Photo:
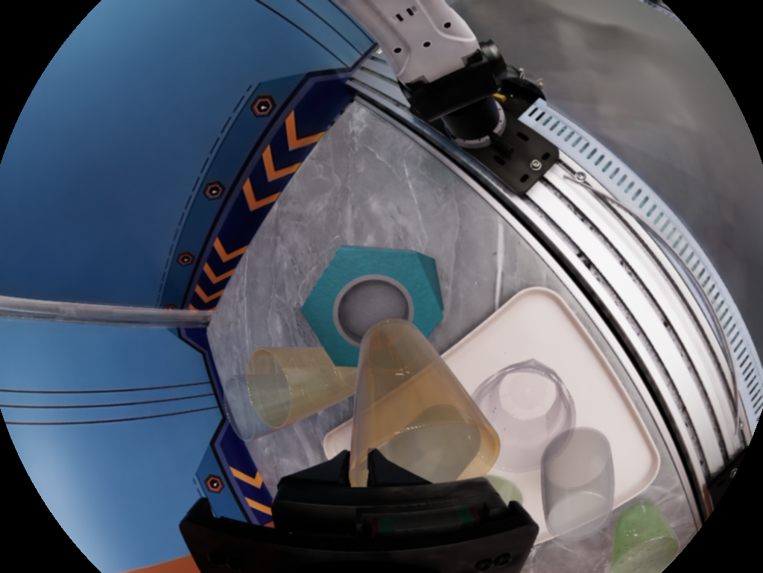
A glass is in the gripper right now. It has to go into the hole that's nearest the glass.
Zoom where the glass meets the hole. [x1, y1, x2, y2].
[210, 160, 560, 510]
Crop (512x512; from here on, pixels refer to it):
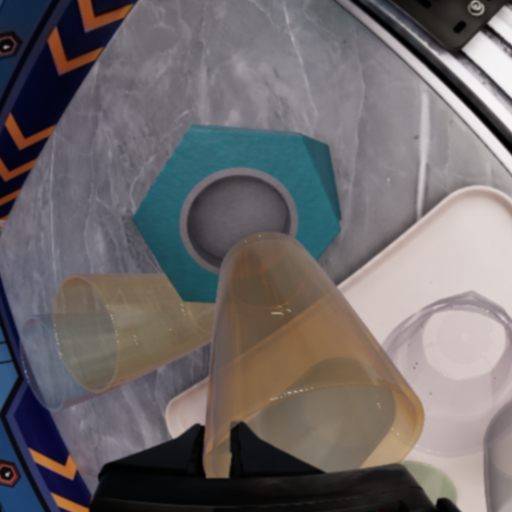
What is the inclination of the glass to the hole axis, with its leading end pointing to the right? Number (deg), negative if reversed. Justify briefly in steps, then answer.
Leading end at x=266, y=272
50 mm back along its center line: x=279, y=318
If it were straight, that would be at x=278, y=316
The difference has a component of 1.1 px to the right
At about 1.87 px/mm, that's 1.1 / 1.87 = 0.6 mm
Its rear end leans asin(0.6 / 50) = 1° that way, so its leading end points to the left
Answer: -1
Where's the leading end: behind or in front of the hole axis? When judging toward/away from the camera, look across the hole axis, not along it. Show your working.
Leading end at x=266, y=272, hole at x=239, y=225
Gap along the axis ≈ 10.8 mm
Pushed straight in, it lands at x=264, y=264
Its miss has a component of 44.0 px away from the viewer
Scale that way ≈ 1.38 px/mm
Offset = 44.0 / 1.38 = 31.9 mm
Answer: Behind
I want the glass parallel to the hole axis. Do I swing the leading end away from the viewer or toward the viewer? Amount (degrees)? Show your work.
If it were straight, the glass would be seen about 30° from end-on
It's seen about 31° from end-on
Its rear end leans 31 - 30 = 1° away from the viewer, so its leading end points toward the viewer
Answer: Away, 1°
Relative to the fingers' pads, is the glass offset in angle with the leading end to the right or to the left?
Left
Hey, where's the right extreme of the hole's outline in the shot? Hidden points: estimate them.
x=290, y=213
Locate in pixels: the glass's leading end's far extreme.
x=274, y=308
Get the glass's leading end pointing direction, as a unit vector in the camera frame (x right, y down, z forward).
[-0.11, -0.30, 0.95]
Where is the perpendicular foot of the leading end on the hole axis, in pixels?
x=240, y=232
